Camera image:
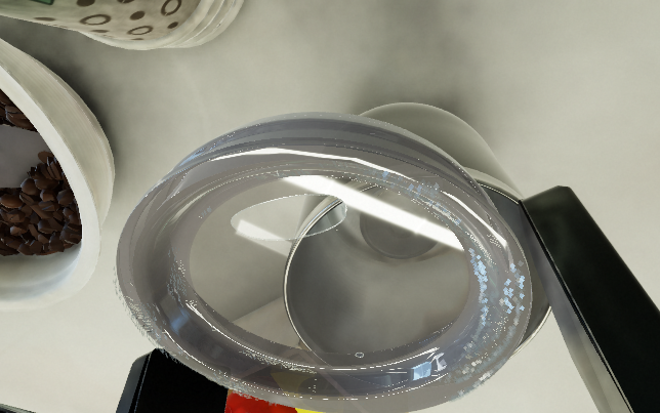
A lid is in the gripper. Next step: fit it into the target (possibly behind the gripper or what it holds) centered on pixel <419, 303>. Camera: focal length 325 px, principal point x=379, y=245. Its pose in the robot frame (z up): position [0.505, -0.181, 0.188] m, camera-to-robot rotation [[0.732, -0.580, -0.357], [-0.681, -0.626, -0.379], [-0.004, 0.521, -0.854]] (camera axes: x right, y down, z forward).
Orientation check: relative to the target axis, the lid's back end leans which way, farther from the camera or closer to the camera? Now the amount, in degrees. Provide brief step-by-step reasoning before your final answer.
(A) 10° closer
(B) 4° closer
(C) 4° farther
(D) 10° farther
Leading end at x=335, y=272
10 mm back along its center line: x=331, y=306
If it were straight, that would be at x=330, y=300
The difference has a component of 6.1 px farther from the camera
At about 3.66 px/mm, that's 6.1 / 3.66 = 1.7 mm
Its back end leans asin(1.7 / 10) = 10° that way, so its leading end points closer to the camera
=> D

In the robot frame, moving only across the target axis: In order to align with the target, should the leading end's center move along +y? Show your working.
Move right ≈ 21.6 mm, along [0.74, -0.67, 0.00]
Move farther from the camera ≈ 19.1 mm, along [-0.67, -0.74, 0.00]
y: 21.6 × -0.67 + 19.1 × -0.74 = -28.6 mm
=> no

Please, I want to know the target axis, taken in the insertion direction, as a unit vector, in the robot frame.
[0.00, 0.00, -1.00]

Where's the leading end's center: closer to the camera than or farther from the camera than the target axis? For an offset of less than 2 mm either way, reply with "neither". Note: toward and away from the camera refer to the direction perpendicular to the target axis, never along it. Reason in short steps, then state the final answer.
Leading end at x=335, y=272, target at x=419, y=303
Gap along the axis ≈ 10.5 mm
Pushed straight in, it lands at x=340, y=248
Its miss has a component of 55.5 px closer to the camera
Scale that way ≈ 2.9 px/mm
Offset = 55.5 / 2.9 = 19.1 mm
=> closer

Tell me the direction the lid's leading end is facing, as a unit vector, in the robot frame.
[0.11, 0.13, -0.99]

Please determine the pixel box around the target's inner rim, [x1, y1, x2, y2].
[288, 180, 554, 386]

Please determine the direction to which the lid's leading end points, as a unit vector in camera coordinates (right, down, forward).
[-0.01, -0.65, 0.76]
